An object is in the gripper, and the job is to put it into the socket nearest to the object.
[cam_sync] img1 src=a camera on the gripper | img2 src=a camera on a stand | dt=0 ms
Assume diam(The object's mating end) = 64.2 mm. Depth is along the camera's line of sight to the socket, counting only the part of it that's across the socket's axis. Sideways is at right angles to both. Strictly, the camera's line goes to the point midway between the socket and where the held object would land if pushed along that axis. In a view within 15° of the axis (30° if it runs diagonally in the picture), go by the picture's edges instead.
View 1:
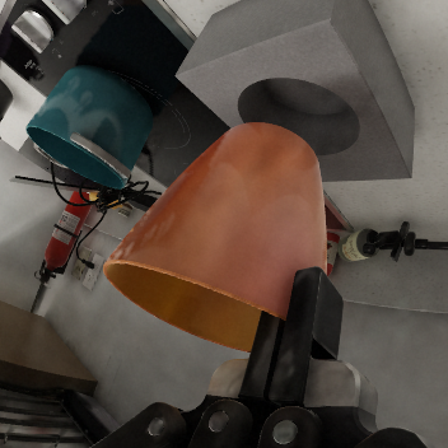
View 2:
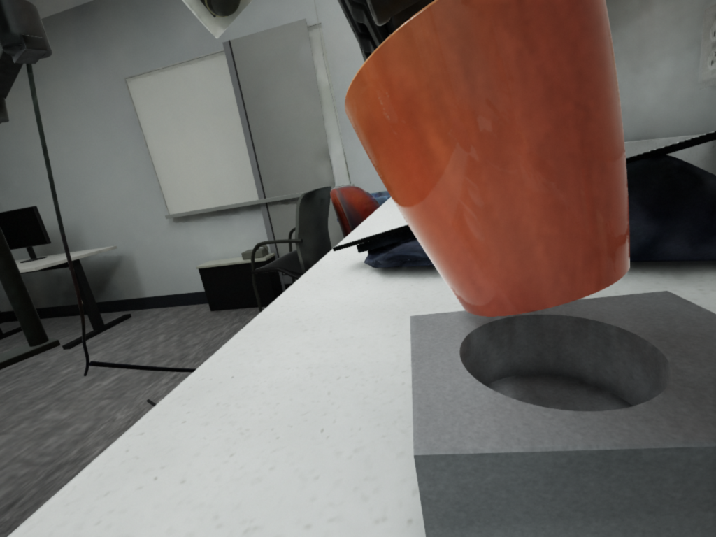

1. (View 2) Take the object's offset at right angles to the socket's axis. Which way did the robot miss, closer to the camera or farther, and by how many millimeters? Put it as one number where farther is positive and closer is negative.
-7.4 mm
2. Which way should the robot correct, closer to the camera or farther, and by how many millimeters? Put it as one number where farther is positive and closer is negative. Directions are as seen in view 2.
+7.4 mm
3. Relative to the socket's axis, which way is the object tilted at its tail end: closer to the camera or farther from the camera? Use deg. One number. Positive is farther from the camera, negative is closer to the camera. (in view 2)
+6
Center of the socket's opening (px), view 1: (297, 122)
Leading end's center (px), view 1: (267, 162)
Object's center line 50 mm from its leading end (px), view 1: (233, 253)
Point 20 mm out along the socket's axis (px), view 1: (287, 154)
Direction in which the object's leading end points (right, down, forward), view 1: [0.32, -0.65, 0.68]
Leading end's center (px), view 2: (539, 288)
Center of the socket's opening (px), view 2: (552, 351)
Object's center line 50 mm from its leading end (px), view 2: (488, 146)
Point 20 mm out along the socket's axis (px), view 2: (550, 300)
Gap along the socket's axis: 27.5 mm
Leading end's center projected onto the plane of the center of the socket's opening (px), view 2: (541, 361)
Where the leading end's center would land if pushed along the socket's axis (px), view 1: (282, 117)
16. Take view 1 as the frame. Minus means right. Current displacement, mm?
8.2 mm
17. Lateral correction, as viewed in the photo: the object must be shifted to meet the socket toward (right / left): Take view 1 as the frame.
Right
